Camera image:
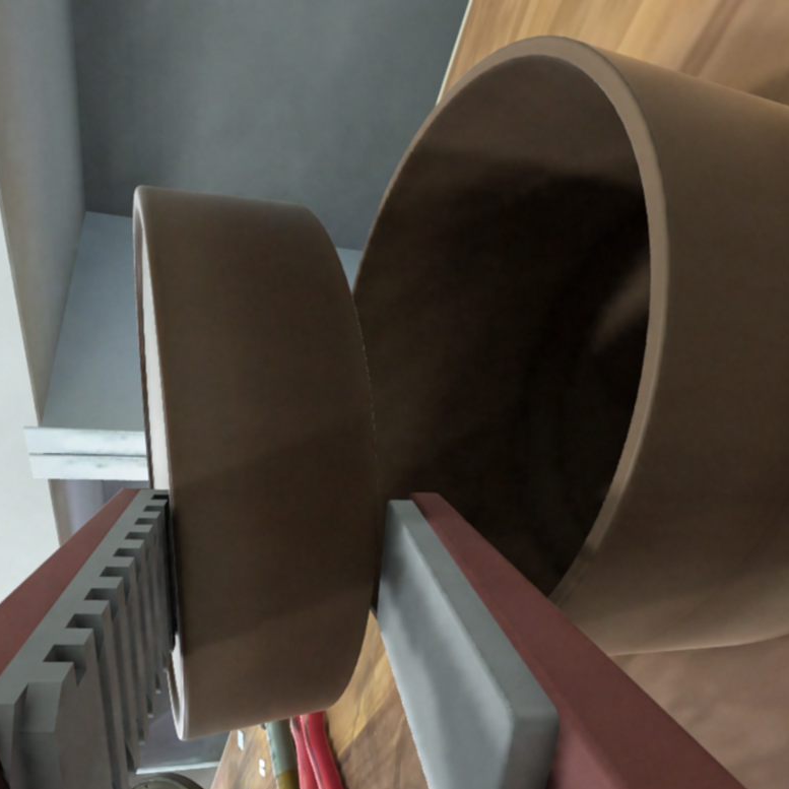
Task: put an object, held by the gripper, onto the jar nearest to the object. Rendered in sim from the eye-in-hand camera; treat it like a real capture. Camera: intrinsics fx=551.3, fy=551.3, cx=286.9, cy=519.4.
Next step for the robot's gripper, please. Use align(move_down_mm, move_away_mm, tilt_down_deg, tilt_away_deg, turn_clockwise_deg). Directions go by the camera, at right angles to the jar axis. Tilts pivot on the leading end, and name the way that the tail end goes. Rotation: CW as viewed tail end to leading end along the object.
align(-17.0, -20.3, -5, 2, 0)
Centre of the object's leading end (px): [279, 469]
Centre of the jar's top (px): [420, 388]
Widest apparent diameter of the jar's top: 640 px
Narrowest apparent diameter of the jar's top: 314 px
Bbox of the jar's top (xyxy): [332, 33, 663, 666]
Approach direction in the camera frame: [0.97, 0.02, 0.25]
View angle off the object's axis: 75°
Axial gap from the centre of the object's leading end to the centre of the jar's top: 0.020 m
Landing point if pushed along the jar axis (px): [369, 473]
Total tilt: 6°
